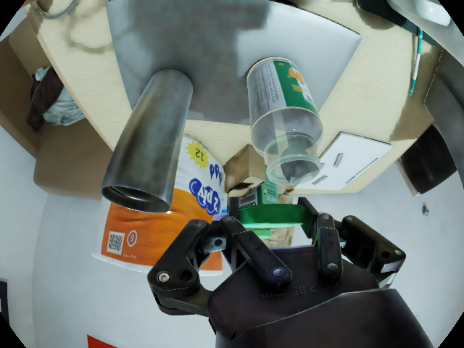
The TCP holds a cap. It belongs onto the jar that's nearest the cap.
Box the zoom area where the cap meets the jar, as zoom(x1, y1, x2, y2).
zoom(180, 120, 350, 290)
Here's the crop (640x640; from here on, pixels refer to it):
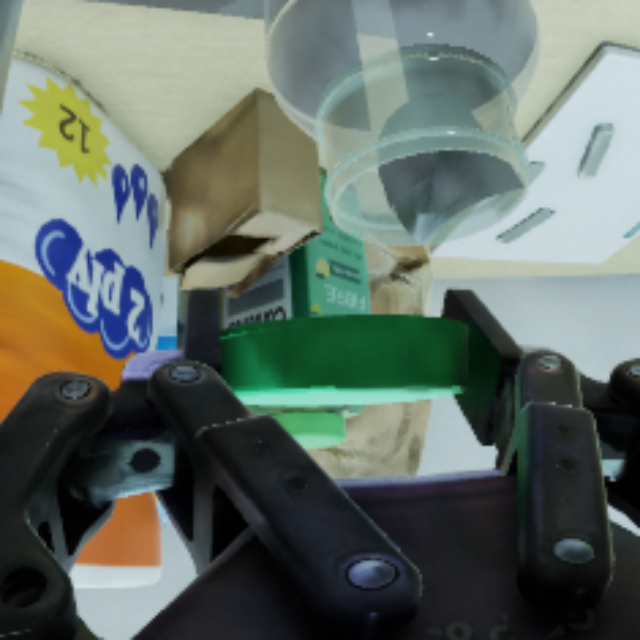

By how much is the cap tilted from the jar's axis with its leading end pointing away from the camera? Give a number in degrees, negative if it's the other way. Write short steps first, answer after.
If it were straight, the cap would be seen about 73° from end-on
It's seen about 82° from end-on
Its back end leans 82 - 73 = 9° farther from the camera, so its leading end points closer to the camera
Final answer: -9

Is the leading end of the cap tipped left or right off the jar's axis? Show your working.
Leading end at (339,338)
10 mm back along its center line: (340,381)
If it were straight, that would be at (341,380)
The difference has a component of 1.8 px left
At about 4.41 px/mm, that's 1.8 / 4.41 = 0.4 mm
Its back end leans asin(0.4 / 10) = 2° that way, so its leading end points right
Final answer: right

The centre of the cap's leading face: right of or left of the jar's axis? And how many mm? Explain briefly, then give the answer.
Leading end at (339,338), jar at (430,203)
Gap along the axis ≈ 34.4 mm
Pushed straight on, it lands at (330,205)
Its miss has a component of 99.5 px left
Scale that way ≈ 3.94 px/mm
Offset = 99.5 / 3.94 = 25.3 mm
Final answer: 25.3 mm left
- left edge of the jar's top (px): (330,215)
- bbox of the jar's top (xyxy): [329, 147, 528, 247]
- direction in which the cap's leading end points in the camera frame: [0.02, -0.94, 0.34]
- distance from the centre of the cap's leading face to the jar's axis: 25.8 mm
